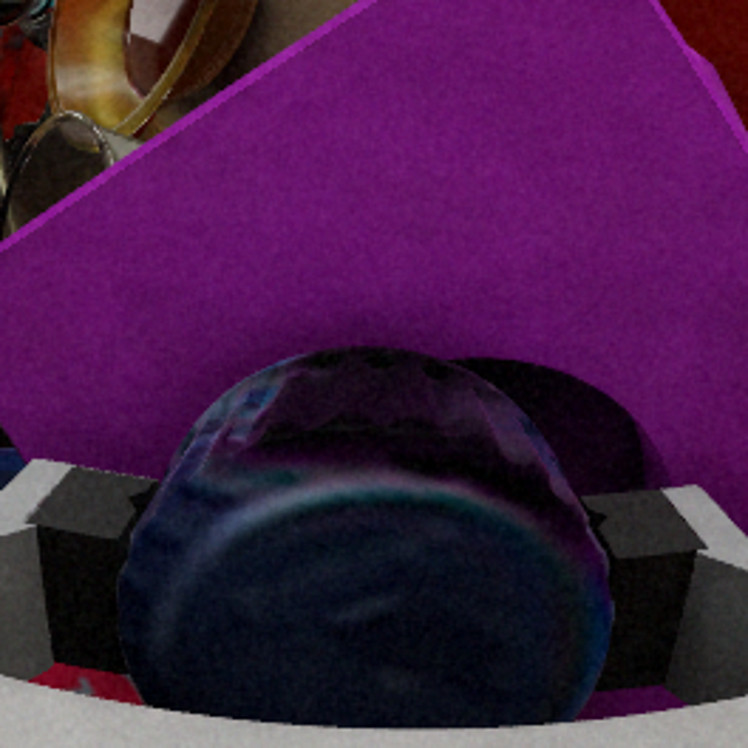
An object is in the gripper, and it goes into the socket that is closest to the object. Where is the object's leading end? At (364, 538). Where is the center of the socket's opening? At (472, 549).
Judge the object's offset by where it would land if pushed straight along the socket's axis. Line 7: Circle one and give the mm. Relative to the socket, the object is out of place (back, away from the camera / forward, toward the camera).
Forward, toward the camera, 3.0 mm
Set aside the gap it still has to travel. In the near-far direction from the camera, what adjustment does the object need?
Move it farther from the camera.
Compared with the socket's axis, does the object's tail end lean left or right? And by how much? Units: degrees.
5° right
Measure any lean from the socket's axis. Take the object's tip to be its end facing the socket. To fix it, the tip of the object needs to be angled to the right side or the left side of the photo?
It needs to be angled to the right side.
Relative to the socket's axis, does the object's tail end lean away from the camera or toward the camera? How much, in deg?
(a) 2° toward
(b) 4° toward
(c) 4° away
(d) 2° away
b
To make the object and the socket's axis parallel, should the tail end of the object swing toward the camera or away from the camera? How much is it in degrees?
4° away
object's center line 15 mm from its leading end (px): (364, 597)
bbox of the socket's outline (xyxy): [266, 358, 675, 700]
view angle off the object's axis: 25°
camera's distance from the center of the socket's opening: 10.3 cm
